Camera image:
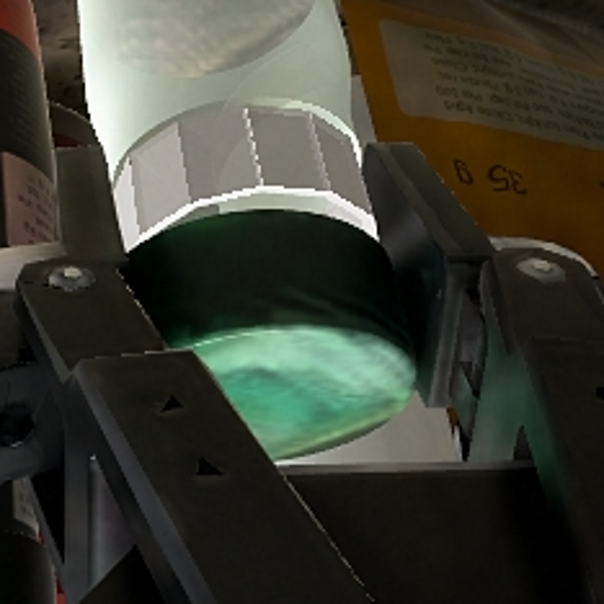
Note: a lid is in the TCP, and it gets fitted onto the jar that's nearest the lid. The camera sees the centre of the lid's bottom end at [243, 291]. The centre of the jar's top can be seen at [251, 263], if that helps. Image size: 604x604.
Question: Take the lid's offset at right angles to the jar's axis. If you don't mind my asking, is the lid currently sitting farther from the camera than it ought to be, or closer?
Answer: farther
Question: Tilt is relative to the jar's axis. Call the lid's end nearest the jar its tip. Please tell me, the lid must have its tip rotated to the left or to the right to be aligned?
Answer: To the left.
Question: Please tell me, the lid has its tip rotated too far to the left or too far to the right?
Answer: Too far to the right.
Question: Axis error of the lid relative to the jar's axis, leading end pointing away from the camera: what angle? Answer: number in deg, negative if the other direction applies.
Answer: 0
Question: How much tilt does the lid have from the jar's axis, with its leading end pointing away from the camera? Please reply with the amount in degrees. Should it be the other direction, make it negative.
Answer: 0
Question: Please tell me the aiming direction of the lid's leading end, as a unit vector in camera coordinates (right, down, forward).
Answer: [-0.03, -0.78, 0.62]
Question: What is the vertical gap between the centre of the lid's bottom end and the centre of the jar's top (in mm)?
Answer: 2.8 mm
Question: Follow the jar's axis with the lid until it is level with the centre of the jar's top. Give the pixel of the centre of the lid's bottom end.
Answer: [240, 274]
